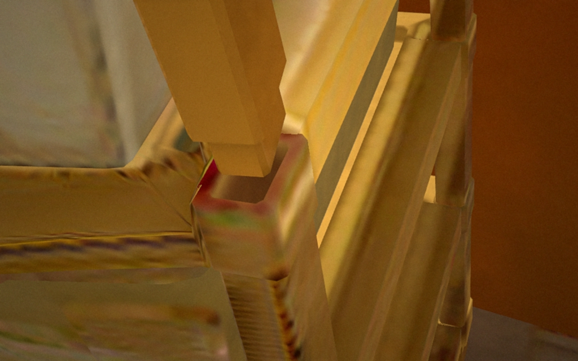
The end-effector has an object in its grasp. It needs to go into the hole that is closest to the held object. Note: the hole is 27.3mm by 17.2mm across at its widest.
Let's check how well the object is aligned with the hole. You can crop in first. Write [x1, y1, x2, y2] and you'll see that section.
[90, 0, 430, 340]
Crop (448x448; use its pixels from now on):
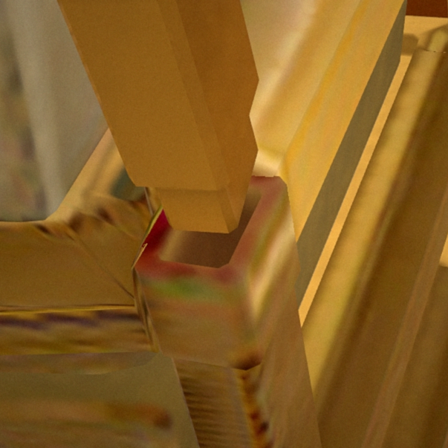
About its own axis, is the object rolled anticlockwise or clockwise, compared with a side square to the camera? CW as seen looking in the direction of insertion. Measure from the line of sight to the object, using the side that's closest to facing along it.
Clockwise
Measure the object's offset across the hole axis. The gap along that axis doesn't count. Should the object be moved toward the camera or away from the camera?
toward the camera
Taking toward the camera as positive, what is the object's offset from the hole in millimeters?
-6.5 mm
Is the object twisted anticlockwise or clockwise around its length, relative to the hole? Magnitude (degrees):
Anticlockwise, 6 degrees
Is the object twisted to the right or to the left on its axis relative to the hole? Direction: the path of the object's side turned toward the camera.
Right
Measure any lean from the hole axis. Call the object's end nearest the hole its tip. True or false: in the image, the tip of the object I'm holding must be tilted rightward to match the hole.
False
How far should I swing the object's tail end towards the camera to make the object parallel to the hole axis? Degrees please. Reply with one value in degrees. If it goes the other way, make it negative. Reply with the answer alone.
-9
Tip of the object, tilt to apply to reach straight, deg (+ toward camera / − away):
9°
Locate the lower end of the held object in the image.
(214, 185)
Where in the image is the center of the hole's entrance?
(211, 223)
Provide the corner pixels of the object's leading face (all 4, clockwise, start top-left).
(194, 141), (259, 144), (235, 233), (166, 229)
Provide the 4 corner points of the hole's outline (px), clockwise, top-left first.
(197, 180), (266, 188), (226, 270), (153, 259)
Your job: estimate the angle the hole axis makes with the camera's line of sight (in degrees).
49 degrees
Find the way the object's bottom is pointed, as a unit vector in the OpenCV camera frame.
[0.17, 0.60, 0.78]
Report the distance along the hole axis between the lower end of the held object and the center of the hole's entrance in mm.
5.0 mm
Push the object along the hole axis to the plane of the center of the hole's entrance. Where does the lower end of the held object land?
(217, 202)
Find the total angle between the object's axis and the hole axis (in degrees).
10 degrees
